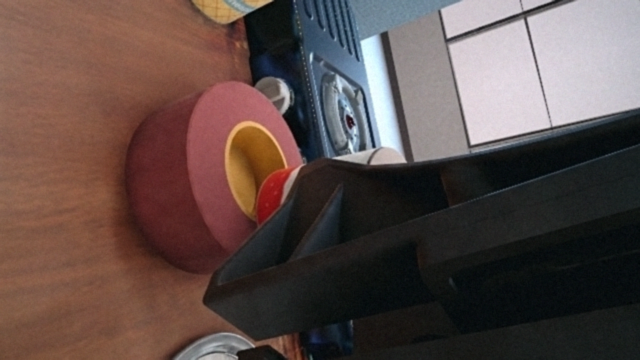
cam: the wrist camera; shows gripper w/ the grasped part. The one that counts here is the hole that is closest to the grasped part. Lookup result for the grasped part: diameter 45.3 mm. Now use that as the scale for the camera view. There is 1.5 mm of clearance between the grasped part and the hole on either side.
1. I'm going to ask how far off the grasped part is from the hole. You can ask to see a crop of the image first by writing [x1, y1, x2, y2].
[160, 50, 470, 360]
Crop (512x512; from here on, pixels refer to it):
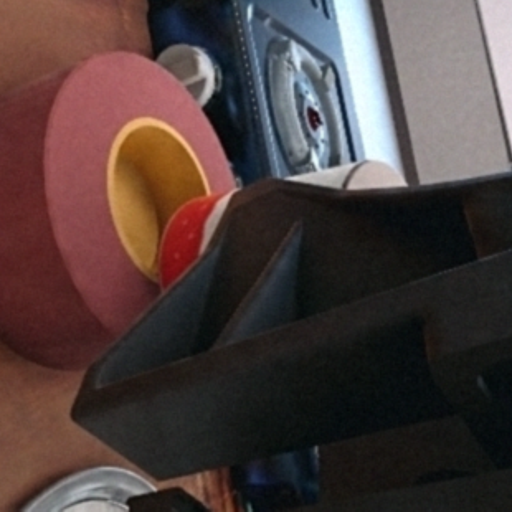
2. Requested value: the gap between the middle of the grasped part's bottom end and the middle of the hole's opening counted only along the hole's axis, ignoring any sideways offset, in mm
6 mm
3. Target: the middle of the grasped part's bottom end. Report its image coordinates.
(212, 269)
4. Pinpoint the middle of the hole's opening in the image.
(168, 202)
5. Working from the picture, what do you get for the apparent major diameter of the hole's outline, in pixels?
158 px
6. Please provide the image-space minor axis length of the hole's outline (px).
91 px
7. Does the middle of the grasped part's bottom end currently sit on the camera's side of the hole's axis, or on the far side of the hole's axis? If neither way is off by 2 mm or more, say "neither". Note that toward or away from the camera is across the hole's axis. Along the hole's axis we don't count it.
far side
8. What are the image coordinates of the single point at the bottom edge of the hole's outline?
(184, 279)
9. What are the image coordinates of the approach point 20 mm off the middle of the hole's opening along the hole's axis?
(223, 188)
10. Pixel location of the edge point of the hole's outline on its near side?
(116, 208)
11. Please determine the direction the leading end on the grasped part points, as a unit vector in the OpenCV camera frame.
[-0.77, 0.14, 0.63]
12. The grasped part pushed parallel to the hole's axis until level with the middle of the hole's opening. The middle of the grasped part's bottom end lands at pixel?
(195, 272)
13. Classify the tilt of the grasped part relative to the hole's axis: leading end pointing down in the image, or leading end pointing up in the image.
up
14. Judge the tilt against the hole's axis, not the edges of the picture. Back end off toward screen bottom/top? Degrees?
Toward screen bottom, 2°
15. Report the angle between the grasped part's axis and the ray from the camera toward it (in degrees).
45°
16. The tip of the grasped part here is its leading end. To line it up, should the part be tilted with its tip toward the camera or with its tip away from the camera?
Tilt it 14° with its tip toward the camera.
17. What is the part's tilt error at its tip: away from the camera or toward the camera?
The tip is off by 14° away from the camera.
